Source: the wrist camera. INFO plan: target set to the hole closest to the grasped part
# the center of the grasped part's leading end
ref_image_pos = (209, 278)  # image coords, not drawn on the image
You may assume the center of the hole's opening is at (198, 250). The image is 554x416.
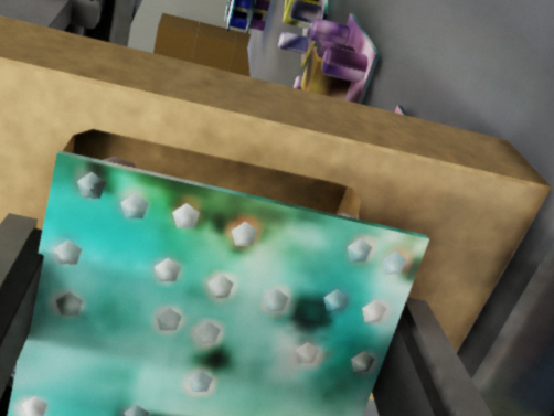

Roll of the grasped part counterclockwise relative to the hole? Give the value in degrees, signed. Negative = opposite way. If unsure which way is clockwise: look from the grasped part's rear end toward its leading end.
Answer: -2
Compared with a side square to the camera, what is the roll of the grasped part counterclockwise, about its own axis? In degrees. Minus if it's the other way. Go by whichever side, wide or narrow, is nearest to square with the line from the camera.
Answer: -17
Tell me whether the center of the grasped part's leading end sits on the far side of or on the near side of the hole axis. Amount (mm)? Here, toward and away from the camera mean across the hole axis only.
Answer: 0.4 mm to the far side
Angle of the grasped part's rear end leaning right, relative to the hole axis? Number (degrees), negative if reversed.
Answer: +2
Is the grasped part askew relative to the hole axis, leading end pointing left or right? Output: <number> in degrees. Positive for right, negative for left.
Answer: -2
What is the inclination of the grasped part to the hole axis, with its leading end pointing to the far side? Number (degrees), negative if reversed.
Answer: +12
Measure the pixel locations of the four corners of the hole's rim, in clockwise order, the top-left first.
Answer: (66, 123), (368, 190), (302, 350), (41, 305)
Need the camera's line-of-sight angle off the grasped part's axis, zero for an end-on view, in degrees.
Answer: 27
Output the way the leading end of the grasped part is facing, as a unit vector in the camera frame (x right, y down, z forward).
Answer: [-0.09, -0.30, 0.95]
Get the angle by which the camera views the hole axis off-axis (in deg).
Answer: 36
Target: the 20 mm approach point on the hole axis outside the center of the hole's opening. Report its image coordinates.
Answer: (193, 328)
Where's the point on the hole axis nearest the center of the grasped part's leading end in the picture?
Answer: (196, 275)
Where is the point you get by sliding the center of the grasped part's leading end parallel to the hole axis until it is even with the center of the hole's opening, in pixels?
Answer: (210, 252)
